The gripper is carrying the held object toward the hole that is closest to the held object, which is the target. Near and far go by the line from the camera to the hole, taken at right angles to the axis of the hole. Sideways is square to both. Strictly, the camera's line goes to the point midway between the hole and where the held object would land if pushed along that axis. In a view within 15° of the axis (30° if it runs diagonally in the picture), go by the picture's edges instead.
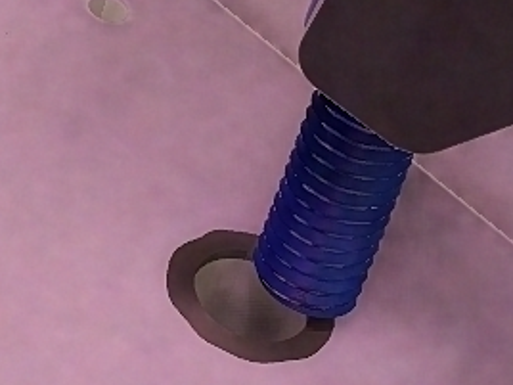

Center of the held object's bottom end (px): (303, 280)
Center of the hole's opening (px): (252, 294)
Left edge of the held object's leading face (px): (250, 257)
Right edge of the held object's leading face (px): (356, 304)
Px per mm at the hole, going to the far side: 9.4
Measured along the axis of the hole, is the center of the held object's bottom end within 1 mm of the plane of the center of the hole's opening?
Yes
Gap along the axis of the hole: 0.8 mm
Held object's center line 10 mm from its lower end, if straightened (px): (344, 183)
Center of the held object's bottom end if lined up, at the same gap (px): (254, 287)
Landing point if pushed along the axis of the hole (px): (300, 288)
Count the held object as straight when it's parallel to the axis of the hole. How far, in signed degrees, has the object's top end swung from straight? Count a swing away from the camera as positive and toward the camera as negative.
+6°
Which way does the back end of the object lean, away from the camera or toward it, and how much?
Away from the camera, 6 degrees.
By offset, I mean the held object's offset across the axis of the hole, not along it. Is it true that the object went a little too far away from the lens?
Yes
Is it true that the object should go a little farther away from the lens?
No
